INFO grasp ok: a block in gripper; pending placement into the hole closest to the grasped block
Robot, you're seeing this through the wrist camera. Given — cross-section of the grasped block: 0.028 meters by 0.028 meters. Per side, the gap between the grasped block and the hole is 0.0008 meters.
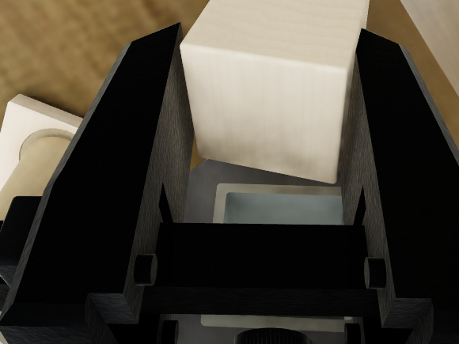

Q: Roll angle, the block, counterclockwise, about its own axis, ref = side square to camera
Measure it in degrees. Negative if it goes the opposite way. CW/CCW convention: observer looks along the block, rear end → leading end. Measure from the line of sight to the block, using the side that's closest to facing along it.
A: -15

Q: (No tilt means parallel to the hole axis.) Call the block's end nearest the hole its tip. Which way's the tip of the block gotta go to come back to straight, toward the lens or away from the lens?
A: Away

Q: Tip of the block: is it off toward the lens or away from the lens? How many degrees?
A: Toward the lens, 8°

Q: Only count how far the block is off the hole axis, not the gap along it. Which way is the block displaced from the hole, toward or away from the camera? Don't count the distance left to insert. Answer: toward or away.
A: away

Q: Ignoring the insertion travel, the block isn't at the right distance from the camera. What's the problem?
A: It's too far from the camera.

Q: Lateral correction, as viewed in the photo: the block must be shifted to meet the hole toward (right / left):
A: Right

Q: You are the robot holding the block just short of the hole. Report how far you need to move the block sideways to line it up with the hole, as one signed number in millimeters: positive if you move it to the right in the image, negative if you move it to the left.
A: +0.7 mm

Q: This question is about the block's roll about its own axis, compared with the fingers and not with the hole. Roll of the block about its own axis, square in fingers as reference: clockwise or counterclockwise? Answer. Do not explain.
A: clockwise

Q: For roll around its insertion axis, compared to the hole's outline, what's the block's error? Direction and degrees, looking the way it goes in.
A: Clockwise 13°

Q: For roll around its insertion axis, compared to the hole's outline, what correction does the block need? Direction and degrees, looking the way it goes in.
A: Counterclockwise 13°

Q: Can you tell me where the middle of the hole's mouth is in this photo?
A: (284, 250)

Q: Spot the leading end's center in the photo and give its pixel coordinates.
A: (282, 123)

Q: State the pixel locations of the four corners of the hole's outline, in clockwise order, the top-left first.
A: (226, 192), (346, 196), (353, 320), (213, 313)

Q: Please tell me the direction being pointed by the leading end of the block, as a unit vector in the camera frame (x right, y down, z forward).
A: [0.03, 0.73, 0.68]

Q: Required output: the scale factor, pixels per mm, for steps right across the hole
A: 4.4

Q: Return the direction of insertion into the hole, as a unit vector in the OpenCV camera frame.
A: [0.02, 0.63, 0.78]

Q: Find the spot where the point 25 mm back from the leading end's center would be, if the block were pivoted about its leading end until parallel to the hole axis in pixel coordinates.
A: (283, 36)

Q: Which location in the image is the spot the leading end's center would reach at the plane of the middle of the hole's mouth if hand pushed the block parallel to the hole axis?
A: (282, 184)
